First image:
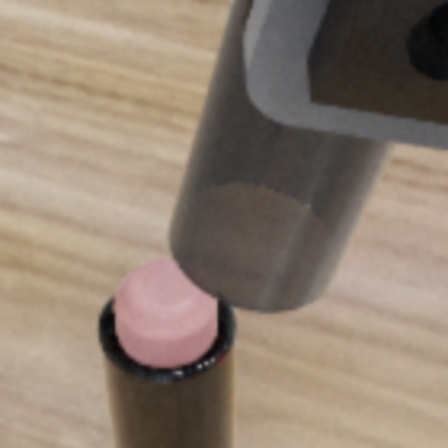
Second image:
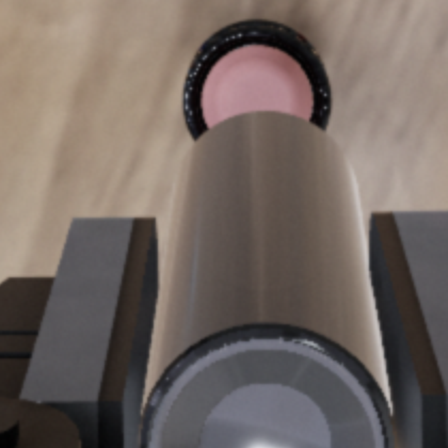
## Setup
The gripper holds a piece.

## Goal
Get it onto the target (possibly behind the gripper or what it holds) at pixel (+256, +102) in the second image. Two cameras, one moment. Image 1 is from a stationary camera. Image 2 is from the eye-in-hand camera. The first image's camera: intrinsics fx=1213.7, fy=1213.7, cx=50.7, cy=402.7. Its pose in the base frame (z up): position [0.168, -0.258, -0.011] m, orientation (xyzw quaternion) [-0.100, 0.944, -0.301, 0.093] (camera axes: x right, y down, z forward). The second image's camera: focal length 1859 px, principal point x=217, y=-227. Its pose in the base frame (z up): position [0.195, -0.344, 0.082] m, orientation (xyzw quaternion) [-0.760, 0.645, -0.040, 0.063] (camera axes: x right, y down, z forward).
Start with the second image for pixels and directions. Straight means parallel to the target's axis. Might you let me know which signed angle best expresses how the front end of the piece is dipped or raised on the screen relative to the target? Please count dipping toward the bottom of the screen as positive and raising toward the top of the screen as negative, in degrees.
-13.1°

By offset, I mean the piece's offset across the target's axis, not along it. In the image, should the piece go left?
Yes

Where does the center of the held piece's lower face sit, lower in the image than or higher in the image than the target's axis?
Lower

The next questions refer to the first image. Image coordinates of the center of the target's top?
x=164, y=283

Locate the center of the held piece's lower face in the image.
x=254, y=245

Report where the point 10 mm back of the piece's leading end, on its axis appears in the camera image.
x=279, y=177

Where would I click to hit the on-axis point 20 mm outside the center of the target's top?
x=156, y=146

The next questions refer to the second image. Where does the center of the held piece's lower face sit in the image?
x=265, y=202

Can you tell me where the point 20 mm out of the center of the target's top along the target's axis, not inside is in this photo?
x=256, y=108

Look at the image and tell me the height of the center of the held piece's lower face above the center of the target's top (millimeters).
5.1

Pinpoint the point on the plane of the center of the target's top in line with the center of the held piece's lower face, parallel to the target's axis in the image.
x=265, y=198

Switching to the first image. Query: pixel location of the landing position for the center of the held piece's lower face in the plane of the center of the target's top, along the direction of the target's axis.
x=253, y=277

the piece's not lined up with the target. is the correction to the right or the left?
to the left

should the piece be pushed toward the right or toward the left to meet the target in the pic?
toward the left
